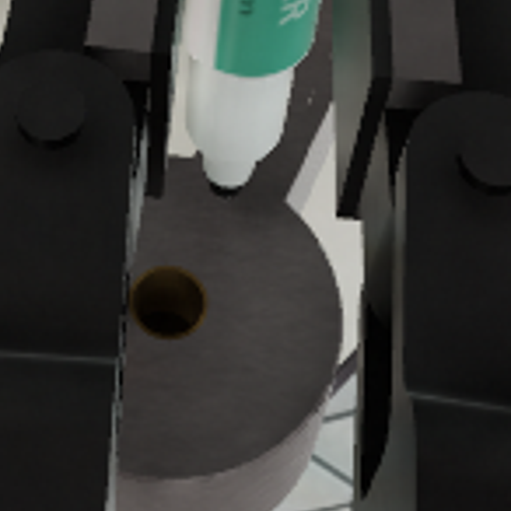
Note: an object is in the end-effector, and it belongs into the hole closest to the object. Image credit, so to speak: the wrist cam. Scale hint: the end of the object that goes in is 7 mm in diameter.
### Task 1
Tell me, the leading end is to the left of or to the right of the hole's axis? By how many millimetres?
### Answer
right, 5.4 mm
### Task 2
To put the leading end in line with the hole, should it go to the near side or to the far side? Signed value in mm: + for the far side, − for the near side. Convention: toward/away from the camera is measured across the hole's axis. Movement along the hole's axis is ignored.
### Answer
-14.4
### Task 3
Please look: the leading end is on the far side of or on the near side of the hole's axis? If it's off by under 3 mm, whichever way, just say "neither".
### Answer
far side
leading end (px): [224, 196]
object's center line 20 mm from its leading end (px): [235, 103]
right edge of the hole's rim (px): [203, 306]
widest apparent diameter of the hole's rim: 71 px
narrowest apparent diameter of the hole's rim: 65 px
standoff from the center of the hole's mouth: 2.3 mm
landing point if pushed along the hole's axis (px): [222, 205]
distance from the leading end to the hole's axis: 15.4 mm
